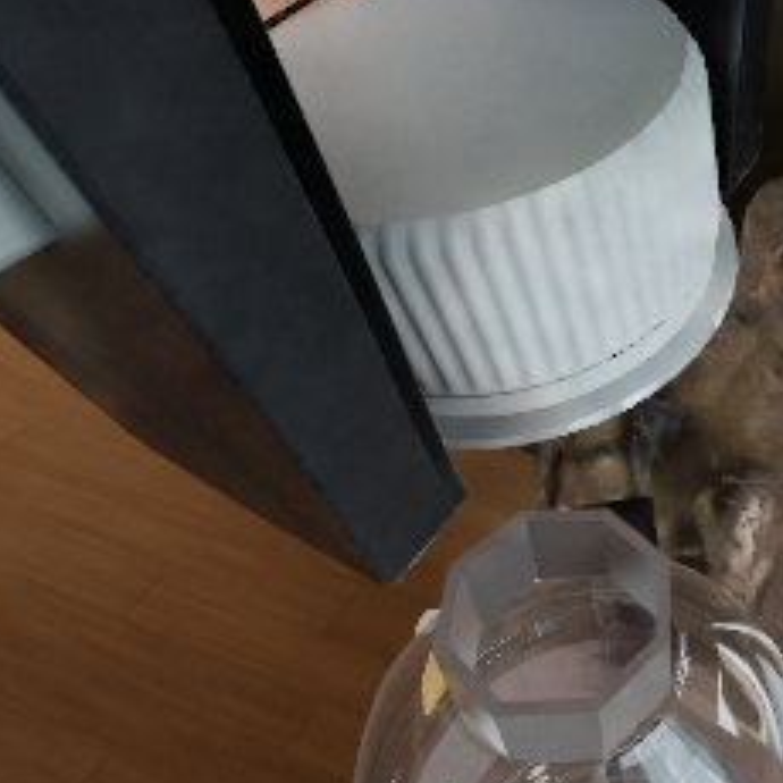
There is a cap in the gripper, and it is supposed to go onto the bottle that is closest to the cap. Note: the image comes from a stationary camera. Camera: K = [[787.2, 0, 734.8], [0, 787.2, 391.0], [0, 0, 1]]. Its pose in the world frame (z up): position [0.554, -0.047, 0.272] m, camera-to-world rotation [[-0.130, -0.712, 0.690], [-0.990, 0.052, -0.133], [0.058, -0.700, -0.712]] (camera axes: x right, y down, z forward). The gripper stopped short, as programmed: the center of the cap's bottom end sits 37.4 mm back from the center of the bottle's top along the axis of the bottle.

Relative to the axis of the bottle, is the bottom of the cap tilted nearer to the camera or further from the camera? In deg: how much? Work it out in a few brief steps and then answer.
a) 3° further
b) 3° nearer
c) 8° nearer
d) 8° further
If it were straight, the cap would be seen about 53° from end-on
It's seen about 50° from end-on
Its tail end leans 53 - 50 = 3° nearer to the camera, so its bottom points further from the camera
Answer: a
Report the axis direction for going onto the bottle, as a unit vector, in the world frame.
[0.00, 0.00, -1.00]
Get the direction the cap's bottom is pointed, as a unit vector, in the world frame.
[0.09, -0.12, -0.99]
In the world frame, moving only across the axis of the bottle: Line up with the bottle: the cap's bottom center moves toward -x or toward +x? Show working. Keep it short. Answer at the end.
Move to the right ≈ -2.2 mm, along [0.17, -0.99, 0.00]
Move further from the camera ≈ -4.4 mm, along [0.99, 0.17, 0.00]
x: -2.2 × 0.17 + -4.4 × 0.99 = -4.7 mm
Answer: -x
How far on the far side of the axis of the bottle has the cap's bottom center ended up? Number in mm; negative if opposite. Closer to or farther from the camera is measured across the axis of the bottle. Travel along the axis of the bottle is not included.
4.4
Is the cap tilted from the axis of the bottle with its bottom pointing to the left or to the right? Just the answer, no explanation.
Right
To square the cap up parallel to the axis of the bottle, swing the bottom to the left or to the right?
Left
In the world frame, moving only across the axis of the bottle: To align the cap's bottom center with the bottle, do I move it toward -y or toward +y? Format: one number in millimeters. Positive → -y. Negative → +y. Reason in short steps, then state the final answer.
Move to the right ≈ -2.2 mm, along [0.17, -0.99, 0.00]
Move further from the camera ≈ -4.4 mm, along [0.99, 0.17, 0.00]
y: -2.2 × -0.99 + -4.4 × 0.17 = 1.4 mm
Answer: -1.4
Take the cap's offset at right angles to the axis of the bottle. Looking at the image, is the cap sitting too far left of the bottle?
No
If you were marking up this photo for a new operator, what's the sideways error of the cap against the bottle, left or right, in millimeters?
Right, 2.2 mm
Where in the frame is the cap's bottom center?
(523, 274)
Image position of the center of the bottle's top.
(556, 602)
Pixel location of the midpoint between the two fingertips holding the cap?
(500, 284)
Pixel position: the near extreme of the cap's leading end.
(559, 439)
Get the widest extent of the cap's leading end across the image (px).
444
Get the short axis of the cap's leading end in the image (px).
289
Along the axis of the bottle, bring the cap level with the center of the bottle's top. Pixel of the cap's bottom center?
(571, 560)
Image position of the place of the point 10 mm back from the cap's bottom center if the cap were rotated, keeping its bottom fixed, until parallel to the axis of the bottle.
(502, 145)
